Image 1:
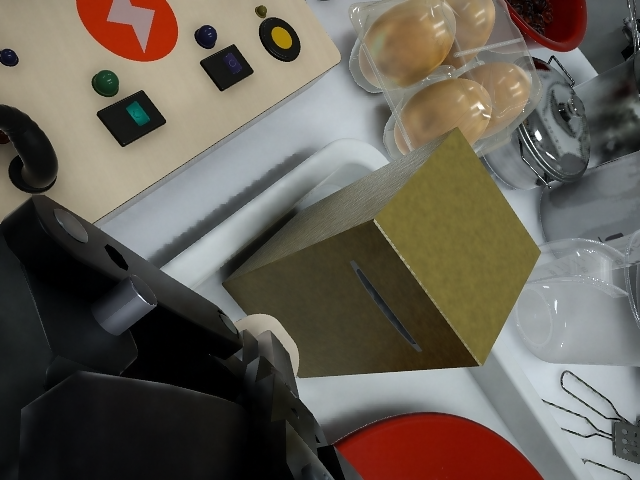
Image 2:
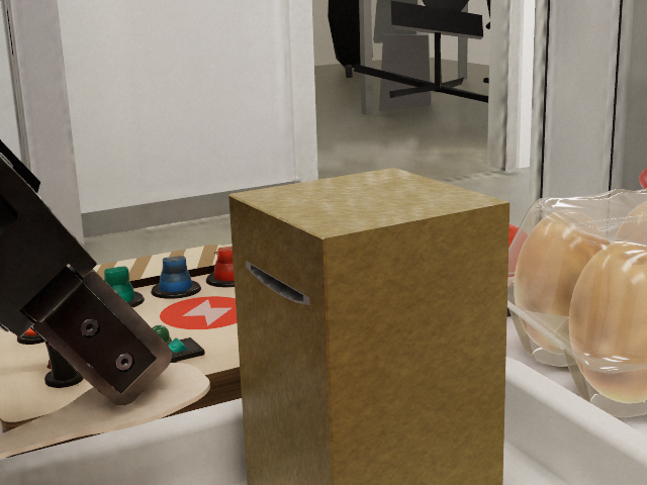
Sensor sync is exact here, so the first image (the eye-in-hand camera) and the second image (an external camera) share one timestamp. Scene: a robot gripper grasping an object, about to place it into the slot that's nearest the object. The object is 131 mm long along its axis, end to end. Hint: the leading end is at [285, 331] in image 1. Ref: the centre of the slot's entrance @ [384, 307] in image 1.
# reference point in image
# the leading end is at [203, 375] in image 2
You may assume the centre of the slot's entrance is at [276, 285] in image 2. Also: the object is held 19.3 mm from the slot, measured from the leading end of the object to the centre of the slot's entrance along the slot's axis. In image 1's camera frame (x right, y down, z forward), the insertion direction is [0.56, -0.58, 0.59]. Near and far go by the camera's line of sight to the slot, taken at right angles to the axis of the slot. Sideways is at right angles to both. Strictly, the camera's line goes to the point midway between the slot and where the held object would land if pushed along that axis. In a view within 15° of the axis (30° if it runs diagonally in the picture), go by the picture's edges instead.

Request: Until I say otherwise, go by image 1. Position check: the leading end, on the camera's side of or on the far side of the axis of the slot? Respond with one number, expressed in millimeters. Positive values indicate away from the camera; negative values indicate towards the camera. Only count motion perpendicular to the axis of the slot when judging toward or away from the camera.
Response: 20.6
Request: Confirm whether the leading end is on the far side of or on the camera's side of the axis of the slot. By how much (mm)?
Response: 20.6 mm to the far side
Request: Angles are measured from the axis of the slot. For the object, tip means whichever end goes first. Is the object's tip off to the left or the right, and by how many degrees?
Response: The right, 4°
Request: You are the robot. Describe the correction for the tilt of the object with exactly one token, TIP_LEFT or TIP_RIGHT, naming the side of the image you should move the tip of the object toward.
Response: TIP_LEFT
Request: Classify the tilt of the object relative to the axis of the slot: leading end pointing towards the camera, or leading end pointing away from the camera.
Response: towards
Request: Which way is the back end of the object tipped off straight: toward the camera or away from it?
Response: The back end is tipped away from the camera.
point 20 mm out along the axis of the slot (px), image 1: [352, 350]
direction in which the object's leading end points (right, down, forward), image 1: [0.63, -0.57, 0.53]
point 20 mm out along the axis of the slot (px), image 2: [210, 299]
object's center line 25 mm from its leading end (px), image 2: [119, 403]
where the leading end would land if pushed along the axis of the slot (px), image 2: [263, 360]
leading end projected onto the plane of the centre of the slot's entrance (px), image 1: [317, 295]
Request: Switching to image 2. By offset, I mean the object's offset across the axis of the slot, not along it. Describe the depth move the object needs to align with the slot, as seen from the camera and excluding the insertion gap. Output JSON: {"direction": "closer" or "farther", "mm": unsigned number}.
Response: {"direction": "closer", "mm": 20.8}
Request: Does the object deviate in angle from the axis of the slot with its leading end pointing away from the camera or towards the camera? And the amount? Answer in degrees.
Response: 4° towards
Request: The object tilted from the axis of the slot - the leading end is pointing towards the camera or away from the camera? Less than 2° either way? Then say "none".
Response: towards
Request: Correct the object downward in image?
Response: No
